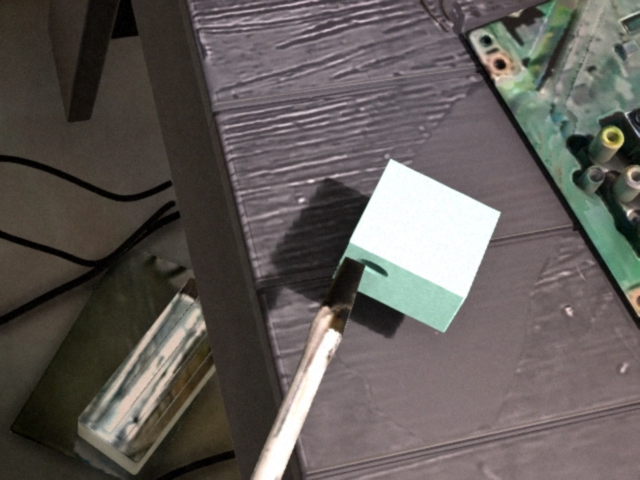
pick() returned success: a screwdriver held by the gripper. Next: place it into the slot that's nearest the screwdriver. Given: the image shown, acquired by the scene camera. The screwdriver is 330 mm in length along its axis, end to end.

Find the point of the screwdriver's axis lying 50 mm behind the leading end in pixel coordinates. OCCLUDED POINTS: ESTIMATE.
(293, 412)

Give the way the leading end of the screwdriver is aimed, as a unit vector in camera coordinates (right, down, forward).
[0.33, -0.77, 0.55]

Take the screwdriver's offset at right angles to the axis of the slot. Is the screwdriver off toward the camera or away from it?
toward

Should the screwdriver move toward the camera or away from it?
away

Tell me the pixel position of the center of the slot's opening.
(372, 267)

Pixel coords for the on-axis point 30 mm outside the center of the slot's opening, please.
(334, 347)

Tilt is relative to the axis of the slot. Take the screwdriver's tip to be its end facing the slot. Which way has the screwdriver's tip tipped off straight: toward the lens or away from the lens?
Toward the lens, by 6°.

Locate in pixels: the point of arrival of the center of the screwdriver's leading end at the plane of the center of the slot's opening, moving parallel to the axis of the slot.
(358, 253)

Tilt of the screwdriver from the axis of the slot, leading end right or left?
Left

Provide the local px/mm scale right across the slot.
3.6

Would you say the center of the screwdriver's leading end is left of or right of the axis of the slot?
Left

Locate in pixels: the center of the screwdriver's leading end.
(355, 261)
